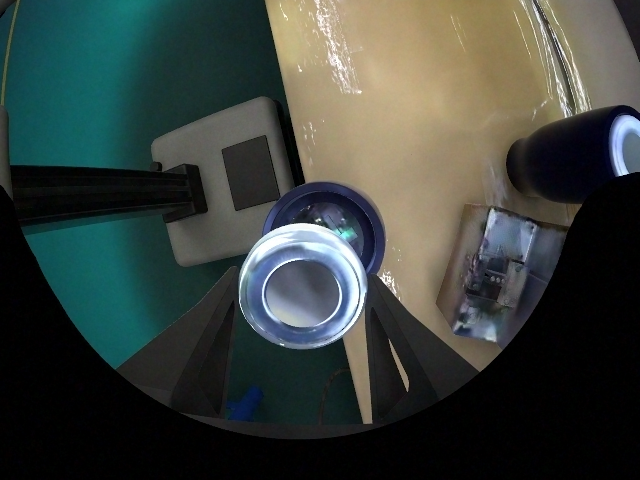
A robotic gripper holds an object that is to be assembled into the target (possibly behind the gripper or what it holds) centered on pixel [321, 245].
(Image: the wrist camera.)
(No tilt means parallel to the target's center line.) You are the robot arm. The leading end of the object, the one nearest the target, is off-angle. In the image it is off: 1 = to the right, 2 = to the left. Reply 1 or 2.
2
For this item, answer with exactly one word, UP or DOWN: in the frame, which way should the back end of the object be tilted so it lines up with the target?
UP
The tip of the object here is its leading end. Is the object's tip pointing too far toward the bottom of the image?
No
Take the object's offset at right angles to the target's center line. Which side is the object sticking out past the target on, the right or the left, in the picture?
left
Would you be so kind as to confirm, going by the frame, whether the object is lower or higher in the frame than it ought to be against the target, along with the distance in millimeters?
Lower, 14.3 mm
